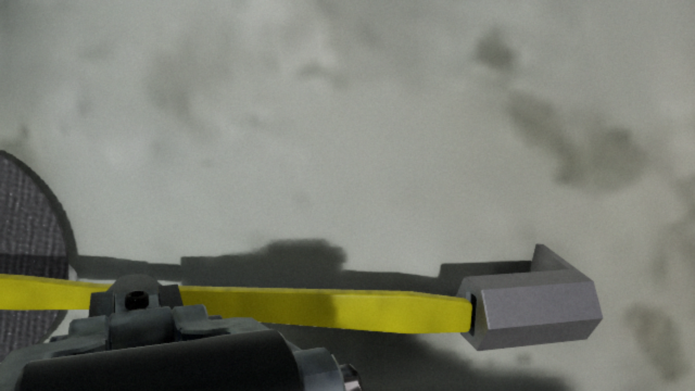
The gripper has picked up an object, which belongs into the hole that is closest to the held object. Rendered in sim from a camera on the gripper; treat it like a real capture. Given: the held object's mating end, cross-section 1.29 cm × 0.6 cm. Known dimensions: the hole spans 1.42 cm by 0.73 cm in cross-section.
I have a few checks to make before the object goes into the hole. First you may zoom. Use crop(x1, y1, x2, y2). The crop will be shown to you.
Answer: crop(340, 221, 510, 391)
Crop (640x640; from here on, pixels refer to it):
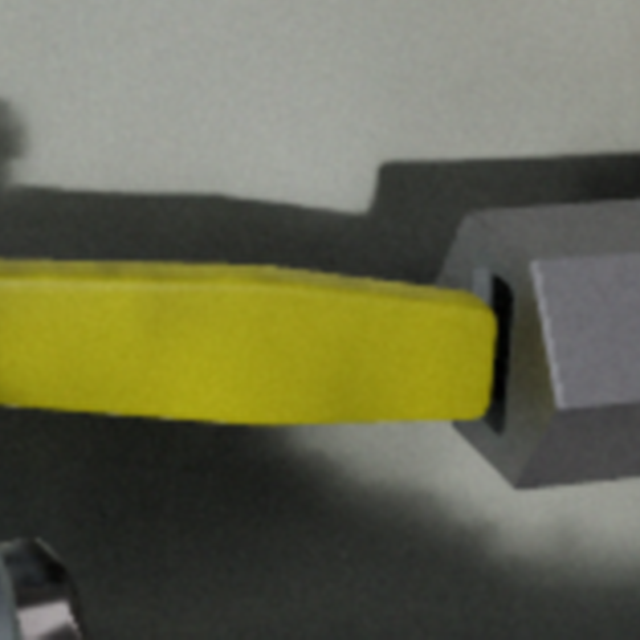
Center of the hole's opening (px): [489, 347]
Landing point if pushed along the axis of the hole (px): [507, 354]
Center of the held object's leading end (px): [486, 356]
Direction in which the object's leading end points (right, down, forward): [1.00, 0.07, 0.06]
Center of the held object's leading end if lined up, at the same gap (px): [468, 349]
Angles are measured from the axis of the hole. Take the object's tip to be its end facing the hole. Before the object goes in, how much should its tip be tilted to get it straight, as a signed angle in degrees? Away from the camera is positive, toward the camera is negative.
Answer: +8°
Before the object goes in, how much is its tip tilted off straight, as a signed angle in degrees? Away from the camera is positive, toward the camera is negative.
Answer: -8°
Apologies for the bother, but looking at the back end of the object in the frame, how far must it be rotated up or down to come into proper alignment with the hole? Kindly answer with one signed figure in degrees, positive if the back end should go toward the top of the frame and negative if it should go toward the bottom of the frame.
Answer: -8°
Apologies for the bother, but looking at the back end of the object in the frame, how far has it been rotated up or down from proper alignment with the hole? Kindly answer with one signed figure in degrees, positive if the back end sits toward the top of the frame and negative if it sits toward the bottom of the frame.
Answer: +8°
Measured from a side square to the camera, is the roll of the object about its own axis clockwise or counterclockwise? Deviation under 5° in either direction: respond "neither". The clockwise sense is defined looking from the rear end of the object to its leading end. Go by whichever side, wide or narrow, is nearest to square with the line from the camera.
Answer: Clockwise
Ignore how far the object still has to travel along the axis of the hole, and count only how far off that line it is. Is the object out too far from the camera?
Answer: No
